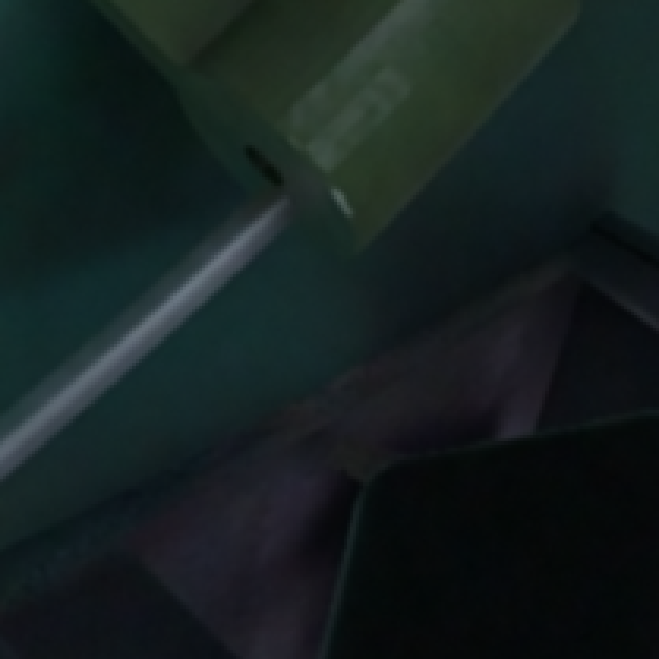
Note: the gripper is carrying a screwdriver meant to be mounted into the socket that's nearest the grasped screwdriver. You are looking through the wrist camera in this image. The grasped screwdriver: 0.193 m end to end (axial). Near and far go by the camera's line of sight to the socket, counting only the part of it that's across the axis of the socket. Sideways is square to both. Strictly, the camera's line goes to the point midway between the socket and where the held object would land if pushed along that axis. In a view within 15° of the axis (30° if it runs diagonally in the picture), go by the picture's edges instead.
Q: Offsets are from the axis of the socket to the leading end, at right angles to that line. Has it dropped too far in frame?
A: Yes
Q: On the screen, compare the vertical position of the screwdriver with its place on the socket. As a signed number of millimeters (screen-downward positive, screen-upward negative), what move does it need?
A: -4.5 mm
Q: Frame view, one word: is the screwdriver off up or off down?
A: down
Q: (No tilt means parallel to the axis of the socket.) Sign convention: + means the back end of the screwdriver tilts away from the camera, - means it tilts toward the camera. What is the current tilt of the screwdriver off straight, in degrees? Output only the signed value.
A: -11
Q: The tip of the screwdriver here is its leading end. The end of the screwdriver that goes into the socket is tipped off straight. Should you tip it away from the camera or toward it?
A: toward
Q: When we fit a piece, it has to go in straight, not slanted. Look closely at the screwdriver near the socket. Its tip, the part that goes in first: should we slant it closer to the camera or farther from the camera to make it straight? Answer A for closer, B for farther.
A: A
